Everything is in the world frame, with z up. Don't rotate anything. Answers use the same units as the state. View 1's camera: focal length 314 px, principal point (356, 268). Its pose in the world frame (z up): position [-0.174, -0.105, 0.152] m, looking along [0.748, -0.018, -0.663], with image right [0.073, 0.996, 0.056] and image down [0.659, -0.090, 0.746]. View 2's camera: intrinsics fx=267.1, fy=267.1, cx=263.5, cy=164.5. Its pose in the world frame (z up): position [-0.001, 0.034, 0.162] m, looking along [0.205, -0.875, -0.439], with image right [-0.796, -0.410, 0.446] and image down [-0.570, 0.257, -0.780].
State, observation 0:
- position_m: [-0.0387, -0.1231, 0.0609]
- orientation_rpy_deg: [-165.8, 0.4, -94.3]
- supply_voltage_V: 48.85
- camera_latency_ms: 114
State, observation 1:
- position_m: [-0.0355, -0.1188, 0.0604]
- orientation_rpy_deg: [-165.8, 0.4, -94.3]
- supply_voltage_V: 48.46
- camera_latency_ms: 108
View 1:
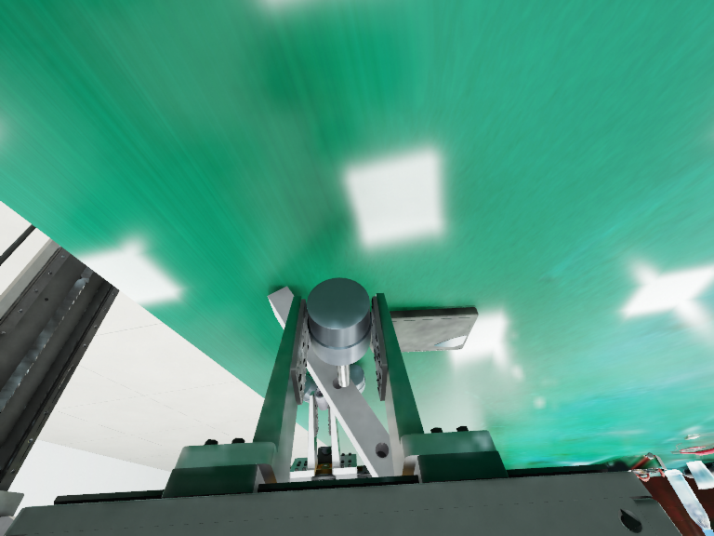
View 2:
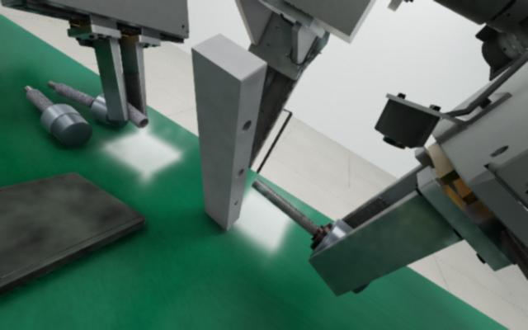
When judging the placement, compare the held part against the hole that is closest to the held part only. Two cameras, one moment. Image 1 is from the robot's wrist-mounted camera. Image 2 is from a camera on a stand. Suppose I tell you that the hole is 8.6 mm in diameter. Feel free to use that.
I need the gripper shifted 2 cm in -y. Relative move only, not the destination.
[0.0000, -0.0200, 0.0000]
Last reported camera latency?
108 ms
